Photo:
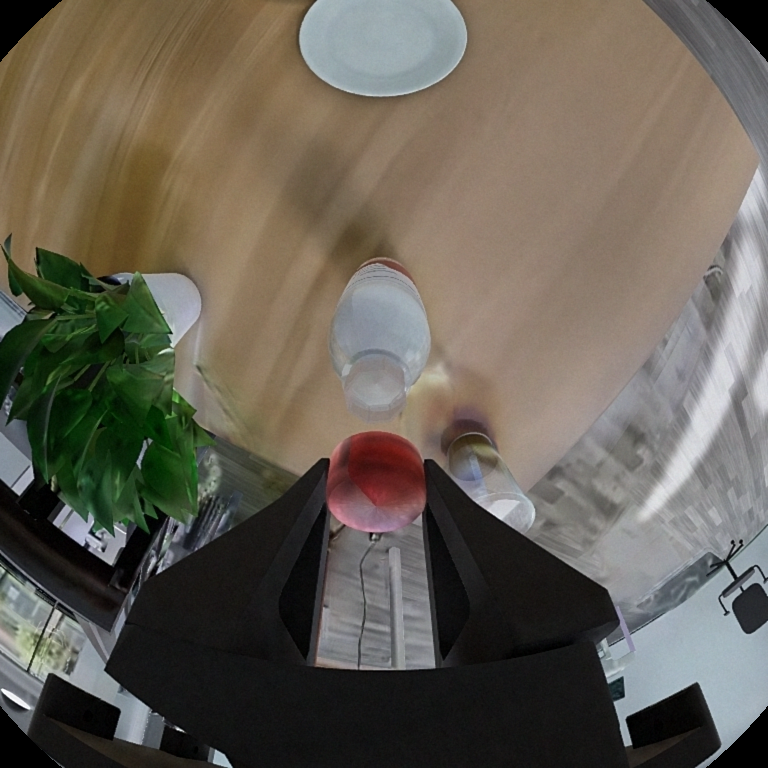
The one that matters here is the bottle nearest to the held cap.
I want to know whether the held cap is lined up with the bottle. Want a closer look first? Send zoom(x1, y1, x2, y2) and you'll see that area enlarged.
zoom(300, 330, 510, 540)
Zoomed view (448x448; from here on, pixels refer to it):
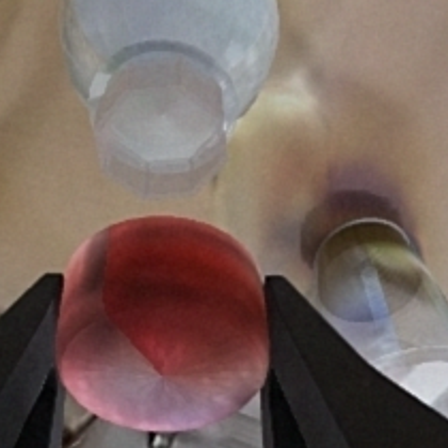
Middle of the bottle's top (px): (160, 145)
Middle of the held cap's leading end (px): (163, 292)
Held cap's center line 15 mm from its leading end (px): (163, 365)
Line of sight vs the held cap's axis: 46°
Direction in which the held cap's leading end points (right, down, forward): [-0.01, -0.53, 0.85]
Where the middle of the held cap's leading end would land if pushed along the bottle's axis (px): (167, 176)
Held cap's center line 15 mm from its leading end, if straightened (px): (161, 361)
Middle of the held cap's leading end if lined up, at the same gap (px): (154, 259)

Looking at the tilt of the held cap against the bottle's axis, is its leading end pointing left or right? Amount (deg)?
Left, 1°

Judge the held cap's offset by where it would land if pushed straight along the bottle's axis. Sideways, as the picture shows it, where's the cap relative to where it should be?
Too far right

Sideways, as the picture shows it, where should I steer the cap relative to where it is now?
Further left

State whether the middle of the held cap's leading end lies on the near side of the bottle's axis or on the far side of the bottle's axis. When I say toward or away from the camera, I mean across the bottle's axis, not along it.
Far side

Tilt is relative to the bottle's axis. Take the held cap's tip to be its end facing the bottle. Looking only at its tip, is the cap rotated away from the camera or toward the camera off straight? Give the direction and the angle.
Toward the camera, 3°

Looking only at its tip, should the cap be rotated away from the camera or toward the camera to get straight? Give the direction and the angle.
Away from the camera, 3°
